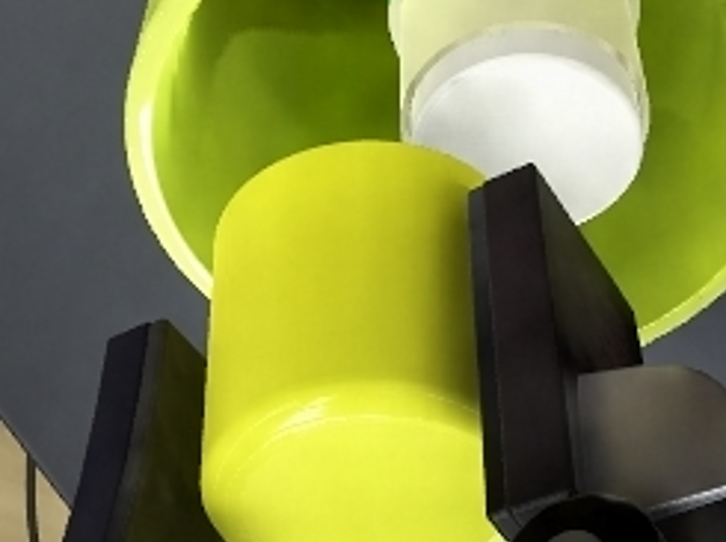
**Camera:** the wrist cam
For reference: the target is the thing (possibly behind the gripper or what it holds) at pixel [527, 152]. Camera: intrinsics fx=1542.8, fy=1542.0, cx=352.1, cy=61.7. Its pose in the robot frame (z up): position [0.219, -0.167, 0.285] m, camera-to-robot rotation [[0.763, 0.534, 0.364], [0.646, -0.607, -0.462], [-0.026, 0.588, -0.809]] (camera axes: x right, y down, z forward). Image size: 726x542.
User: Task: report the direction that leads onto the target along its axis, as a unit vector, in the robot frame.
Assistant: [0.00, 0.00, -1.00]
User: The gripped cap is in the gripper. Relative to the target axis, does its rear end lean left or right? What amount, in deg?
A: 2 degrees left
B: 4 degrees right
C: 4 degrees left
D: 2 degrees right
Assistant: D
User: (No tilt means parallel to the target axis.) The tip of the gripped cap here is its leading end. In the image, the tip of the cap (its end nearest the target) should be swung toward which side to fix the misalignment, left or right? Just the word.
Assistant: right
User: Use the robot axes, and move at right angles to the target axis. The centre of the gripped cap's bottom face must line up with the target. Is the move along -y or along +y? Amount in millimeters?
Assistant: +y, 12.7 mm
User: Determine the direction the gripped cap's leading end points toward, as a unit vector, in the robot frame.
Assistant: [-0.09, 0.04, -1.00]
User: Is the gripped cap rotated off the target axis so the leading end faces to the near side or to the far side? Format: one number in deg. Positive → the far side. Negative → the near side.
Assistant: -5
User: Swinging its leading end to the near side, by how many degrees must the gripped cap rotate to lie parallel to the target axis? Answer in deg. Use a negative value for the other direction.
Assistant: -5
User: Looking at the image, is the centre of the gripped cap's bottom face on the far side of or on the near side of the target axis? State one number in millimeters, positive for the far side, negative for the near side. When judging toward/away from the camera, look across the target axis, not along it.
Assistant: +1.4
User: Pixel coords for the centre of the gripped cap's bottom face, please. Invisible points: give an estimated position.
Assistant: (367, 249)
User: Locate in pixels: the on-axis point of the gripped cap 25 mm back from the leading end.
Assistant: (374, 461)
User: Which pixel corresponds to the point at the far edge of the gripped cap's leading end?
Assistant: (375, 345)
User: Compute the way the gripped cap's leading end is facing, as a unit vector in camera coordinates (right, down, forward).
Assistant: [-0.02, -0.66, 0.75]
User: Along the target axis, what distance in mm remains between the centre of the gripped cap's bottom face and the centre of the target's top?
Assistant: 12.7 mm
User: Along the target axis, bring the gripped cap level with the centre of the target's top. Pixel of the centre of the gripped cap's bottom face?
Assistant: (369, 168)
